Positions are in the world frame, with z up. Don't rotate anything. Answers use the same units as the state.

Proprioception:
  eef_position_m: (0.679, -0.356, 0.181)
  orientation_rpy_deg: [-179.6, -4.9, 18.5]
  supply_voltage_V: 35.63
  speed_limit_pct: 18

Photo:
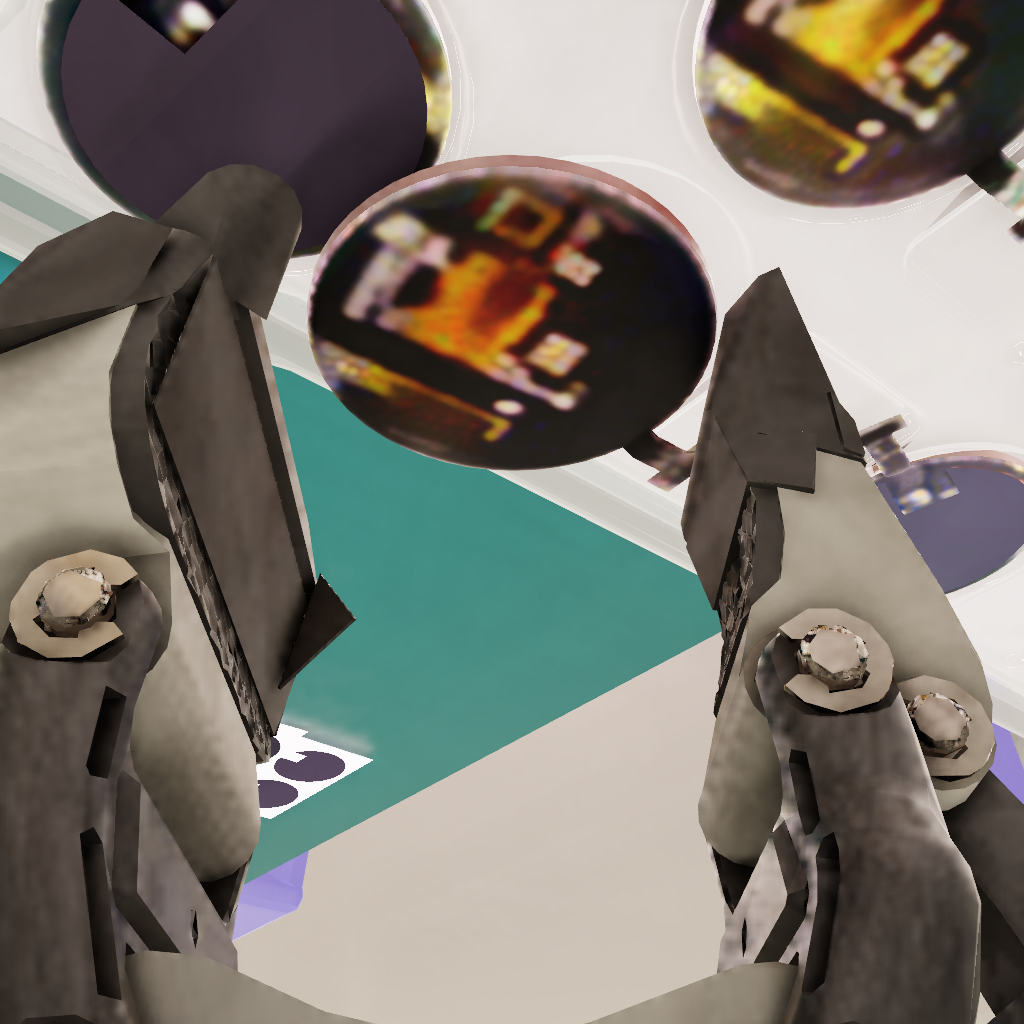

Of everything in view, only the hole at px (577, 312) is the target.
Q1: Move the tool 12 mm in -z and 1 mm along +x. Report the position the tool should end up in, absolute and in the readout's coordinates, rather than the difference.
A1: (0.680, -0.356, 0.169)

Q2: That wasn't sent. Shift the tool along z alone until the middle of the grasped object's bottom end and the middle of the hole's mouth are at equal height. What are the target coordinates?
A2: (0.679, -0.356, 0.159)
